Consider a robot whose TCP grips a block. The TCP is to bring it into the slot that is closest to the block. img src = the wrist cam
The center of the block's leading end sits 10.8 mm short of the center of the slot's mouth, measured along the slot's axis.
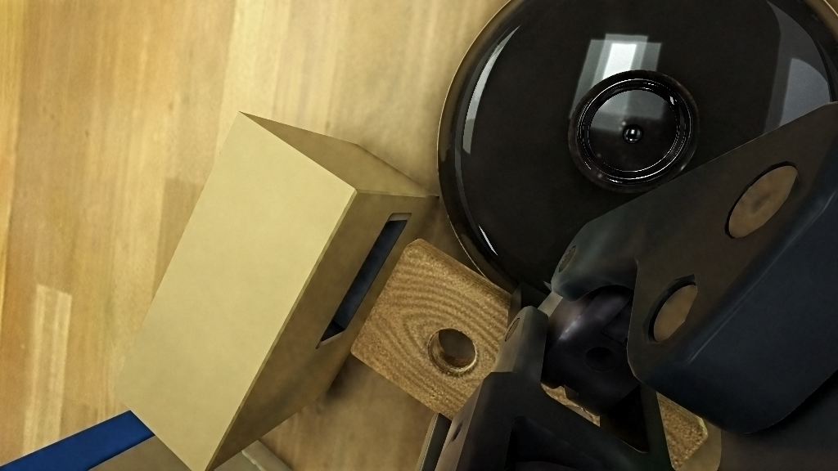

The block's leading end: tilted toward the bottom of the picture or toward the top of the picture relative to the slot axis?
Down
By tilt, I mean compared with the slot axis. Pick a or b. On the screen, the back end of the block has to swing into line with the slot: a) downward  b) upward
a
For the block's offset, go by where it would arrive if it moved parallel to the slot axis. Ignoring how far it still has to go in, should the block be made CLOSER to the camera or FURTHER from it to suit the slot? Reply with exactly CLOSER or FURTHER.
FURTHER
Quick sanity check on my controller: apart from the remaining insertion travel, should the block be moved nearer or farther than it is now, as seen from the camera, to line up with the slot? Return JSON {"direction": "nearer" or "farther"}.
{"direction": "farther"}
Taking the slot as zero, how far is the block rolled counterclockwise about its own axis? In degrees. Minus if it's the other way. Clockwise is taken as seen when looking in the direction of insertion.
+6
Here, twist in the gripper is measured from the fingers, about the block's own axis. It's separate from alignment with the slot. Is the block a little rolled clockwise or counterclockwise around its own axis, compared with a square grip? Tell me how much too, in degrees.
5° counterclockwise
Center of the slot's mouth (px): (364, 280)
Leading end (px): (382, 294)
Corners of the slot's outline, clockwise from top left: (388, 220), (407, 219), (344, 330), (319, 342)
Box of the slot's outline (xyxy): [319, 219, 407, 342]
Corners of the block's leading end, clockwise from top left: (407, 242), (418, 235), (361, 339), (347, 352)
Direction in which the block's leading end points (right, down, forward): [-0.84, -0.52, 0.17]
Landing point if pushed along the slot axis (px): (354, 274)
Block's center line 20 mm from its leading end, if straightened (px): (437, 334)
